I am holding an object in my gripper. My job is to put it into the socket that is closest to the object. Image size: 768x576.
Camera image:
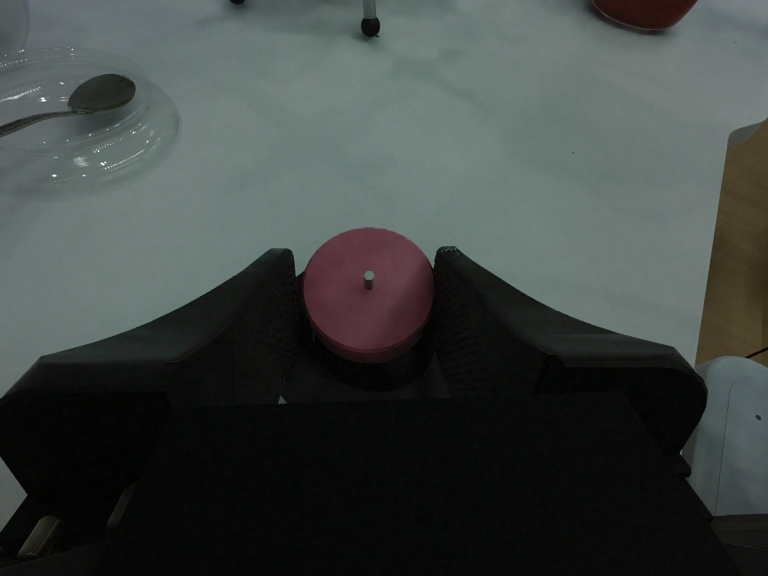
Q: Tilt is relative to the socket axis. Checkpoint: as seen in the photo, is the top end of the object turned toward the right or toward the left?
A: left
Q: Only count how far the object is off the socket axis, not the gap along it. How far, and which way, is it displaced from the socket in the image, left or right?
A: 3 mm left
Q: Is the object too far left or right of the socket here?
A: left
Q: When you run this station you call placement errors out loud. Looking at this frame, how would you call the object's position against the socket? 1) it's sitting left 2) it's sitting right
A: 1
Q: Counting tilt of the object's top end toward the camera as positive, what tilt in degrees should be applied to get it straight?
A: -15.9°
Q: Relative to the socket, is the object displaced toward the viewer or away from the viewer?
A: Away from the viewer
